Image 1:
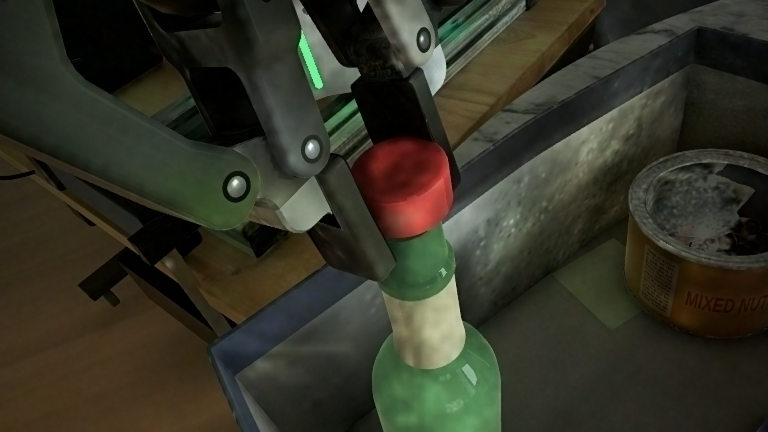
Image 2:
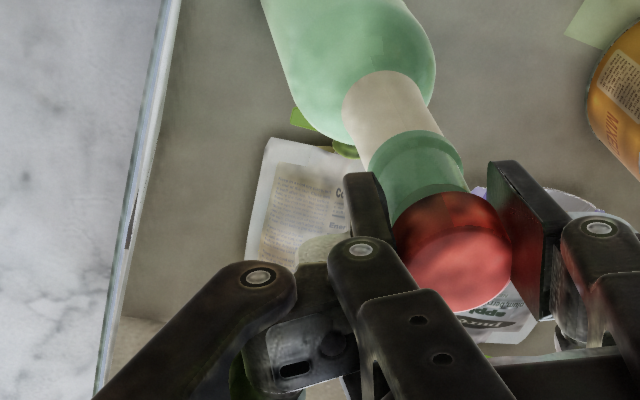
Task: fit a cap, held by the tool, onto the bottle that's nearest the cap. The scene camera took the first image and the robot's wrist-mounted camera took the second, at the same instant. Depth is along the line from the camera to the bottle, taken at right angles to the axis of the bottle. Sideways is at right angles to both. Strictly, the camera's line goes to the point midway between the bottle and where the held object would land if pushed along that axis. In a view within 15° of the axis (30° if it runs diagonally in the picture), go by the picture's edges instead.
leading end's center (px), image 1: (405,202)

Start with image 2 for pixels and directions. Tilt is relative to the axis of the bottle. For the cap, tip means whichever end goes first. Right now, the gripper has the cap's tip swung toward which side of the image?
Right
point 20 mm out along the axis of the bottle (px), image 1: (385,158)
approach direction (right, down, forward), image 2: [-0.11, -0.54, 0.83]

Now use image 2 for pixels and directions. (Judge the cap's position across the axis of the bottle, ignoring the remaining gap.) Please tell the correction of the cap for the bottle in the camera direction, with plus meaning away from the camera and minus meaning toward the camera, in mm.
-1.9 mm

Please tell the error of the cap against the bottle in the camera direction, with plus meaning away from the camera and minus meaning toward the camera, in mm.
+1.9 mm
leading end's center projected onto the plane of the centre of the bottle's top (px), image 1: (408,213)
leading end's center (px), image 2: (444,235)
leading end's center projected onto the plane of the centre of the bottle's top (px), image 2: (440,225)
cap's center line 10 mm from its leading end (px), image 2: (455,263)
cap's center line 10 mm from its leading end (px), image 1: (398,175)
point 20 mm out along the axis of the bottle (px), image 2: (458,274)
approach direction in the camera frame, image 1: [0.22, 0.71, 0.67]

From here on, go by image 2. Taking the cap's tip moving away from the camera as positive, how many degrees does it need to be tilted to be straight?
2°

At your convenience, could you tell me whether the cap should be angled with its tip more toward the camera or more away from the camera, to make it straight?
Away
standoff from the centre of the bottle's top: 4.2 mm
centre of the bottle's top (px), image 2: (435,221)
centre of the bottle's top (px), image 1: (401,214)
